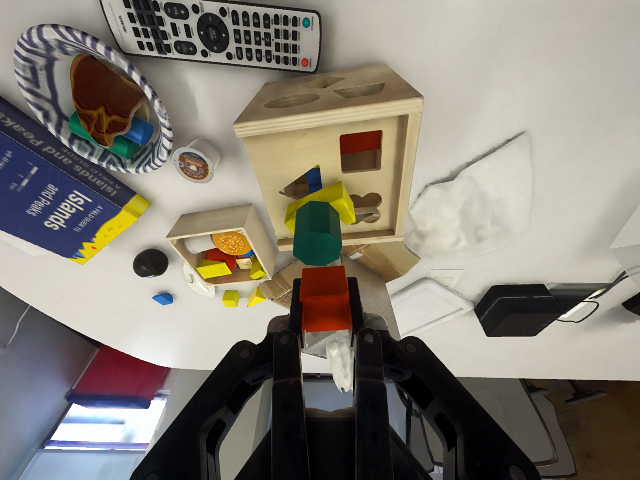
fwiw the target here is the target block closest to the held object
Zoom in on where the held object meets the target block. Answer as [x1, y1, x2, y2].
[260, 230, 410, 380]
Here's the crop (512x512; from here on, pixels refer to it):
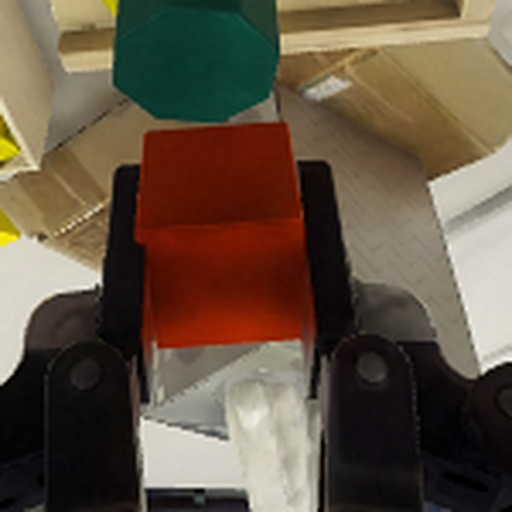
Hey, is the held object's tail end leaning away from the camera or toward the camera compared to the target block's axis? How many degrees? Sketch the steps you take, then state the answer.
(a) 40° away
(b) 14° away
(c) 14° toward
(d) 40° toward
Leading end at (221, 182)
20 mm back along its center line: (224, 253)
If it were straight, that would be at (222, 269)
The difference has a component of 13.4 px toward the camera
At about 2.81 px/mm, that's 13.4 / 2.81 = 4.8 mm
Its tail end leans asin(4.8 / 20) = 14° that way, so its leading end points away from the camera
So: c
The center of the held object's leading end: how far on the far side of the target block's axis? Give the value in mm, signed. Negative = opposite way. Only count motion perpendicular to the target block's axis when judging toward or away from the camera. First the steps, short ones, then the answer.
Leading end at (221, 182), target block at (195, 71)
Gap along the axis ≈ 29.1 mm
Pushed straight on, it lands at (221, 78)
Its miss has a component of 6.9 px away from the camera
Scale that way ≈ 2.97 px/mm
Offset = 6.9 / 2.97 = 2.3 mm
So: 2.3
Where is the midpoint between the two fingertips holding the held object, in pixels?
(221, 192)
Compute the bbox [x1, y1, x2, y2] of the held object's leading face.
[143, 117, 293, 240]
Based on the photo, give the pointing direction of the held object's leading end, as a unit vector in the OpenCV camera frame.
[-0.01, -0.50, 0.86]
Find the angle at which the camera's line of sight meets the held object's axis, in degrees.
41
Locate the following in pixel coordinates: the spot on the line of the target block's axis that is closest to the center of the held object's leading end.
(192, 175)
